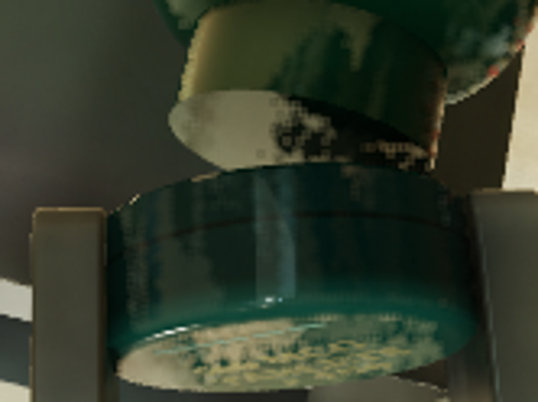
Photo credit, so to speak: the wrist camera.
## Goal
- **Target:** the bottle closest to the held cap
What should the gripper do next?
Tilt the held cap's back end 17° left, pivoting on its leading end. Shift the held cap 4.1 mm farther from the camera. Then slide it straight on.

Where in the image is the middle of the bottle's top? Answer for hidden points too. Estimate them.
(298, 148)

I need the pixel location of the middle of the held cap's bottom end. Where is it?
(279, 227)

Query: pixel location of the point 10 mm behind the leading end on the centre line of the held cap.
(287, 318)

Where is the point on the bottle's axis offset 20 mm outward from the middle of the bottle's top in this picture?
(261, 318)

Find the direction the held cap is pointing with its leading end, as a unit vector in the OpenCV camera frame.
[-0.07, -0.93, 0.36]

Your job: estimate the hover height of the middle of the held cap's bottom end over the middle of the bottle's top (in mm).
10.8 mm

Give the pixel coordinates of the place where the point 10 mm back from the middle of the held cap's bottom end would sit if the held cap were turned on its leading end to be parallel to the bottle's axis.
(259, 316)
